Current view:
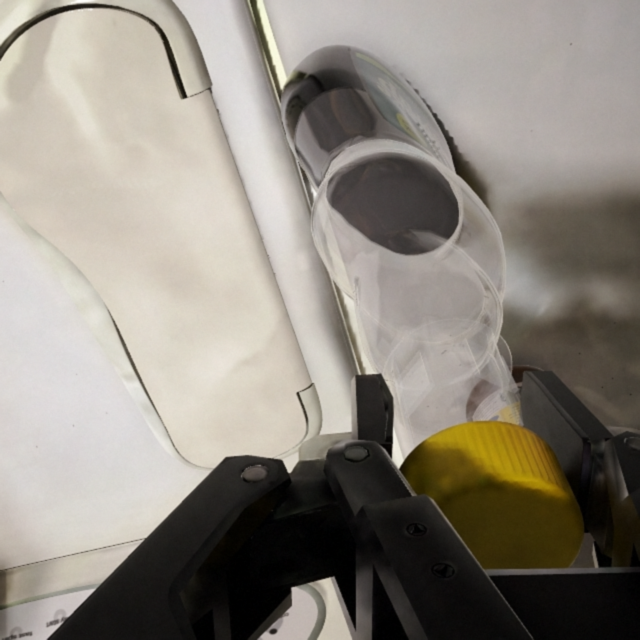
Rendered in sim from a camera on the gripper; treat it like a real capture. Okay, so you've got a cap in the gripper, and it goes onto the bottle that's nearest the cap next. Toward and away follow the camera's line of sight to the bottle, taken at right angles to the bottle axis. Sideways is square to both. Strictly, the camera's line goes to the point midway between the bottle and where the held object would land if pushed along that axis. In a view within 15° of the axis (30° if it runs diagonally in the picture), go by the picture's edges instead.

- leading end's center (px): (476, 485)
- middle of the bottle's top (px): (463, 421)
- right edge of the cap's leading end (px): (558, 462)
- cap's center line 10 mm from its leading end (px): (487, 520)
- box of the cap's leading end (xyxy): [394, 419, 559, 544]
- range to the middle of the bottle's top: 16.2 cm
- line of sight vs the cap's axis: 45 deg
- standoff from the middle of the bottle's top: 0.020 m
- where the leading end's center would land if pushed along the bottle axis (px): (455, 423)
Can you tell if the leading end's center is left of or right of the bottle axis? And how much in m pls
0.002 m left
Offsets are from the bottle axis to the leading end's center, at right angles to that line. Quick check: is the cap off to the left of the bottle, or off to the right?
It's off to the left.
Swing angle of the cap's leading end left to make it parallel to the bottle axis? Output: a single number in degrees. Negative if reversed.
+1
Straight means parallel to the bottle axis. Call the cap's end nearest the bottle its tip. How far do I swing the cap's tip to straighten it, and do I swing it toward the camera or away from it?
4°, toward the camera
